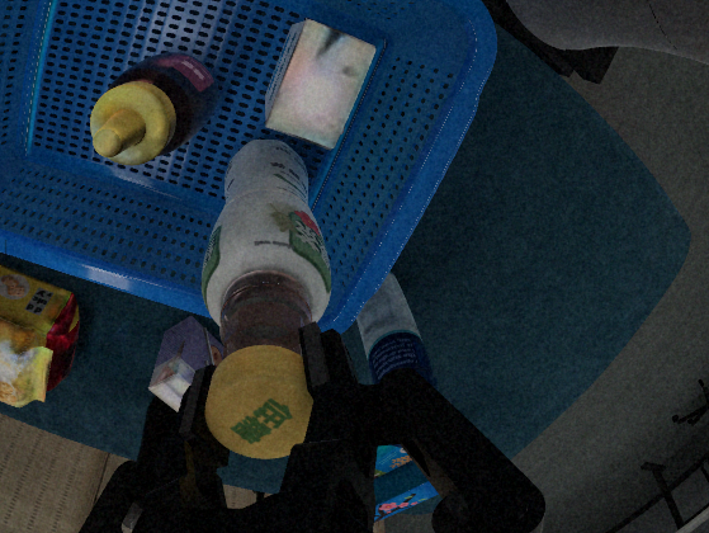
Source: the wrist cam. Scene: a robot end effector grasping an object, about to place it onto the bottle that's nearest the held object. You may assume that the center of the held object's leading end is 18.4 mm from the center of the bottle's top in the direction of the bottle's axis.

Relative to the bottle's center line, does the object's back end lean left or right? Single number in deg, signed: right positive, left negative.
-2.1
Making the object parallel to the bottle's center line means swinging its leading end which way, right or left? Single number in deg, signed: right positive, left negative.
-2.1
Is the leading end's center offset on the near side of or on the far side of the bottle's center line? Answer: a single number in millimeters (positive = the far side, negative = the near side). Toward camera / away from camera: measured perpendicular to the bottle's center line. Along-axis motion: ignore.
+0.6
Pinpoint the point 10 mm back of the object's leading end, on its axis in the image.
(264, 408)
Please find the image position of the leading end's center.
(265, 390)
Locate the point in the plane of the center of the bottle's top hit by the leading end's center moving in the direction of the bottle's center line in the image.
(266, 356)
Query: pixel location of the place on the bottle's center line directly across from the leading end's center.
(265, 389)
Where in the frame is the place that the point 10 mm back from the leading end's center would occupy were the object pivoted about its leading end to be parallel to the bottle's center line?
(265, 412)
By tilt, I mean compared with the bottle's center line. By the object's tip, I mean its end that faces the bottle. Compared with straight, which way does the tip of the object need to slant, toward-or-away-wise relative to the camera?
Toward the camera
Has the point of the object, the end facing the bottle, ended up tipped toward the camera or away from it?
Away from it
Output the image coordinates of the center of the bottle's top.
(265, 355)
